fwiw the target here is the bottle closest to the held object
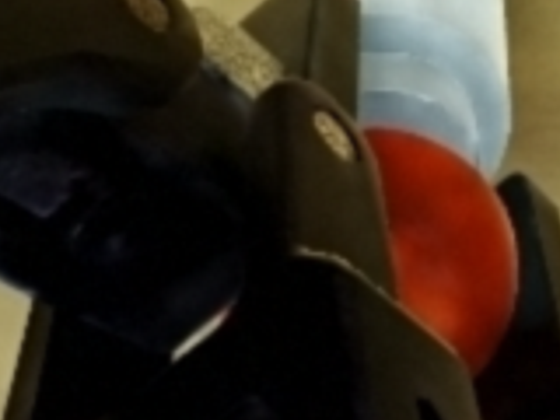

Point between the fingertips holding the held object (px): [380, 136]

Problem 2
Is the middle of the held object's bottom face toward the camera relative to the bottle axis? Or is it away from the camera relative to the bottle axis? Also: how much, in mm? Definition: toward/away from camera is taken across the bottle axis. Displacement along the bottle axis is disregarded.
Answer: Toward, 2 mm

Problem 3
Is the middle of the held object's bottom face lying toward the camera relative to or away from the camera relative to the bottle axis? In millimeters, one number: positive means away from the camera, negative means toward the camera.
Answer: -2
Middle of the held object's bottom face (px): [366, 255]

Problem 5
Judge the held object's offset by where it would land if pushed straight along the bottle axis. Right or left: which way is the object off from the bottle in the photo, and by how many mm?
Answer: Left, 2 mm
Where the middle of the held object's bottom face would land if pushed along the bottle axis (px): [371, 163]
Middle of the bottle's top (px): [384, 176]
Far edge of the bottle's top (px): [380, 258]

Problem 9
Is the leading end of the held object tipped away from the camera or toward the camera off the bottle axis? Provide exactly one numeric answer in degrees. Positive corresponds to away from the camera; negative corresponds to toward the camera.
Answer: 0
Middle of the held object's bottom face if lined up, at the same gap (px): [381, 269]
